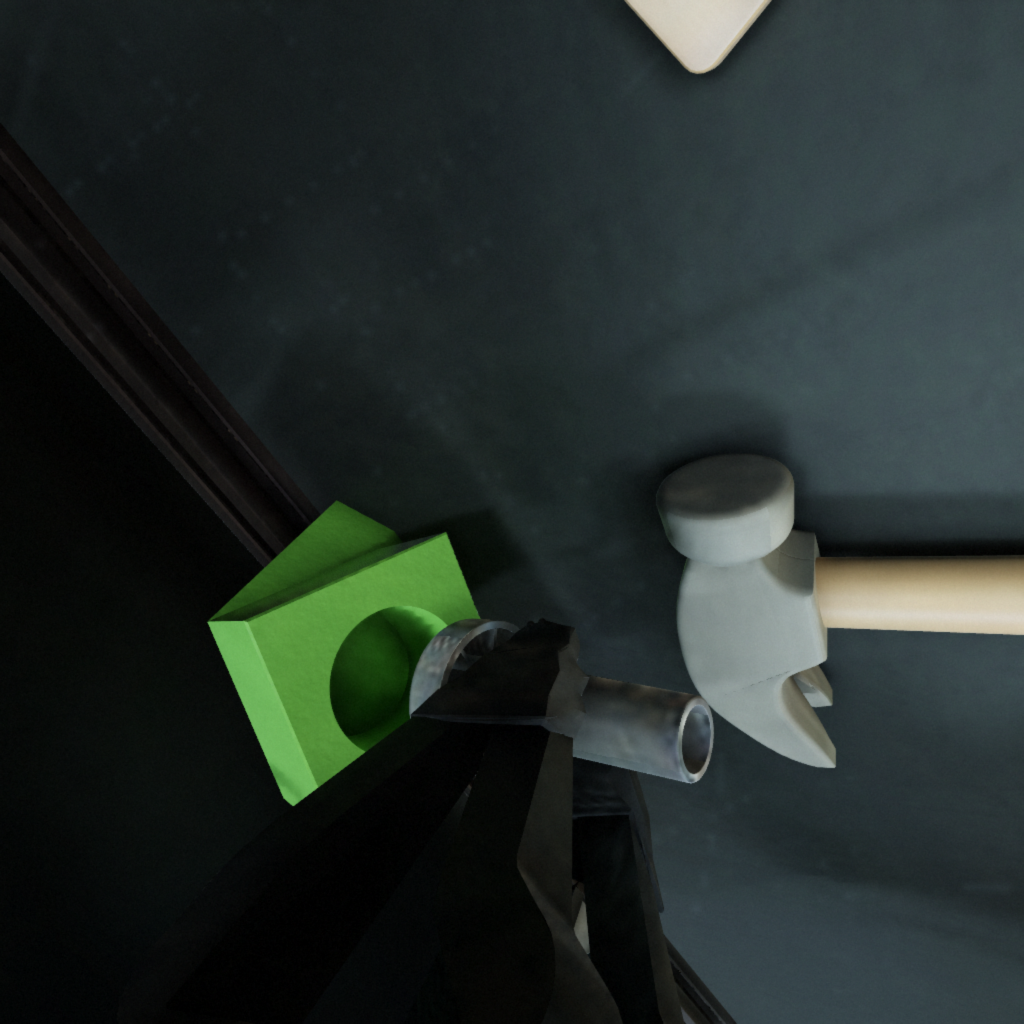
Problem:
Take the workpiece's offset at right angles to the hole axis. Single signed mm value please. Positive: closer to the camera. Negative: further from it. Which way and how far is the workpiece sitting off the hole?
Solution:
-8.1

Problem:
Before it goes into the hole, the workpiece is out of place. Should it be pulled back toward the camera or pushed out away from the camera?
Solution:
Pulled back

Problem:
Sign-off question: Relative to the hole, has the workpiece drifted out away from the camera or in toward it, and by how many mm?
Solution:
Out away from the camera, 8.1 mm

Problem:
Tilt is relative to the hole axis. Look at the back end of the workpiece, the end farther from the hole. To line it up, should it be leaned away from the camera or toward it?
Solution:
Toward it

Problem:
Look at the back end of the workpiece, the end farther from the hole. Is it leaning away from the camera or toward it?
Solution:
Away

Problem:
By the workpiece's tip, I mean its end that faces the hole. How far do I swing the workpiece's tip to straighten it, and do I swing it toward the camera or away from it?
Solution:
15°, away from the camera
